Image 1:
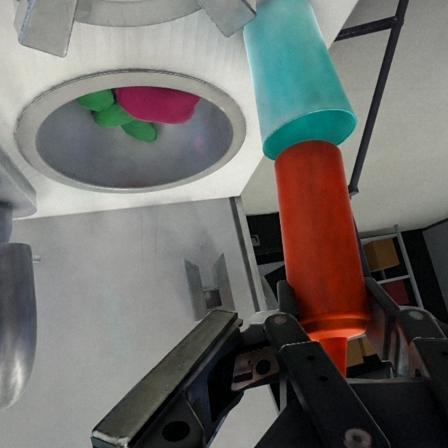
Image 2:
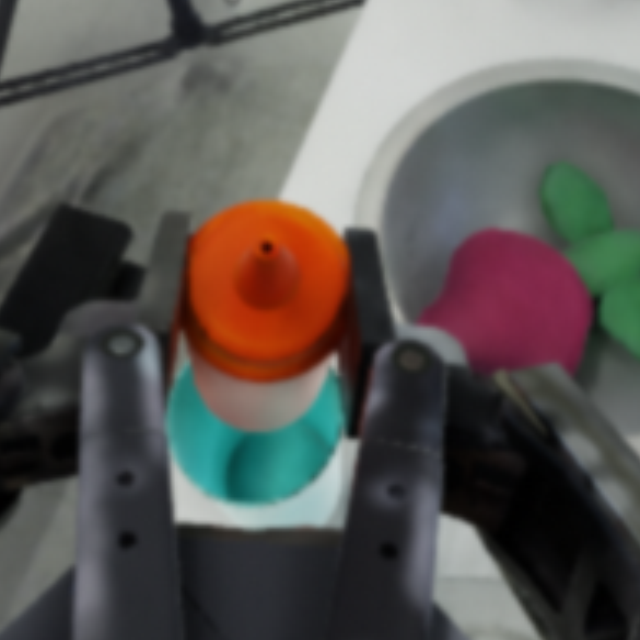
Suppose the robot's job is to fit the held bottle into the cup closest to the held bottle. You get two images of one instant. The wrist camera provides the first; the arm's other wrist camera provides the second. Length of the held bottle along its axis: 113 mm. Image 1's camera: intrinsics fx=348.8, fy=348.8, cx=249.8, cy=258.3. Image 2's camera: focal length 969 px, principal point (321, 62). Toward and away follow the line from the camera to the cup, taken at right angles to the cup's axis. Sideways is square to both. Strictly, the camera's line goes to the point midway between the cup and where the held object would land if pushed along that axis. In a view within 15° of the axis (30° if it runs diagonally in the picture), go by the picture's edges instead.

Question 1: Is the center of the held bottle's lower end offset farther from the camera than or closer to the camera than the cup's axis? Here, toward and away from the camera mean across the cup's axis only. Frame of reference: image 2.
Farther
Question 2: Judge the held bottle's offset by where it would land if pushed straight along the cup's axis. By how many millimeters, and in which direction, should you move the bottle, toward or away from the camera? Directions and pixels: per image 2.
9.1 mm toward the camera
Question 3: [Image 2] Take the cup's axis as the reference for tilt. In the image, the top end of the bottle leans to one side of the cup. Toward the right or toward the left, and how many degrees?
Toward the right, 4°
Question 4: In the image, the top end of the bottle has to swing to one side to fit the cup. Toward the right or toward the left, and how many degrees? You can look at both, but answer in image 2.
Toward the left, 4°
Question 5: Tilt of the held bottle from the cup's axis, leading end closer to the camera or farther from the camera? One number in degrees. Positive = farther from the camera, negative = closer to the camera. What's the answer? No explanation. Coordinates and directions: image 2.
14
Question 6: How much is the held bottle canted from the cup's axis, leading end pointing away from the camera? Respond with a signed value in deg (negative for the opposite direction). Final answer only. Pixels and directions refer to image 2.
14
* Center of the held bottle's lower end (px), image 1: (307, 160)
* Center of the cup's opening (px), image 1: (309, 138)
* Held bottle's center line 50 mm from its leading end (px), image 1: (319, 247)
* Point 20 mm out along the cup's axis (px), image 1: (319, 175)
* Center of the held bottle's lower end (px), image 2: (259, 363)
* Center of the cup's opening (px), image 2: (254, 410)
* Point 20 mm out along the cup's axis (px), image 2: (244, 384)
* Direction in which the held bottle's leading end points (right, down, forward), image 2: [-0.07, 0.45, 0.89]
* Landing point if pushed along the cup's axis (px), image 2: (262, 372)
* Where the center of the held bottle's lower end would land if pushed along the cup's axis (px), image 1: (304, 149)
